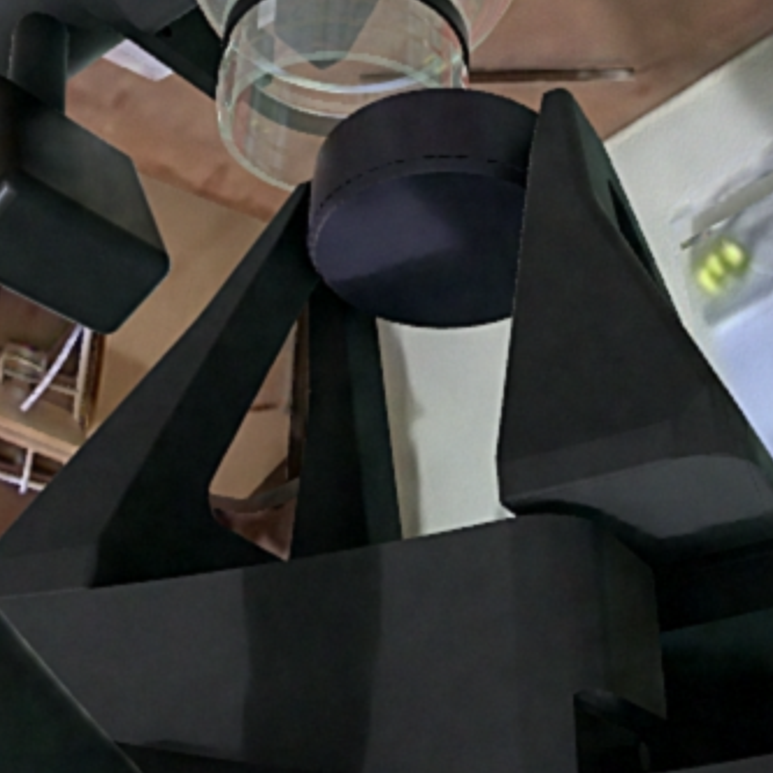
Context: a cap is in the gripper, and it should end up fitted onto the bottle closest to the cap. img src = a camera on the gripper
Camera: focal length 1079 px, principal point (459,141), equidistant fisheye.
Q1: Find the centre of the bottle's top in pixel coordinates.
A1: (340,132)

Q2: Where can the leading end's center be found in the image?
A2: (444,181)

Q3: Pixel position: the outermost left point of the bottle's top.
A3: (217,129)

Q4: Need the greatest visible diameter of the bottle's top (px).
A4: 245

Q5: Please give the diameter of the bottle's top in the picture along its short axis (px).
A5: 145

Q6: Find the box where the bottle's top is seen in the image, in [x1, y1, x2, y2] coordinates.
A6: [218, 52, 463, 199]

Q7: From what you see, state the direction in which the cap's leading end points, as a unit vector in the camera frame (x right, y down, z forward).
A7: [-0.02, -0.73, 0.68]

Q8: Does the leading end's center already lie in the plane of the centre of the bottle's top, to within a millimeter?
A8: no

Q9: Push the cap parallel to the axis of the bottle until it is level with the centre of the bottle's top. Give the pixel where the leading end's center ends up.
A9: (444,147)

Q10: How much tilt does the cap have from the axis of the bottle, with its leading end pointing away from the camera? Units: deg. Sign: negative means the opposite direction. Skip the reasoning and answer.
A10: 7

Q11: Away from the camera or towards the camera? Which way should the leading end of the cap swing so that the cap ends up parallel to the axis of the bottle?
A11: towards

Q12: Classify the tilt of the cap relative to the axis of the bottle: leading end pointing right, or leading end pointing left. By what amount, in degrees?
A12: 0 deg

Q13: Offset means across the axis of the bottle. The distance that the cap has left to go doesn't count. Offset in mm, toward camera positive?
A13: -3.0 mm

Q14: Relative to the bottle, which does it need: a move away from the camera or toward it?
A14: toward
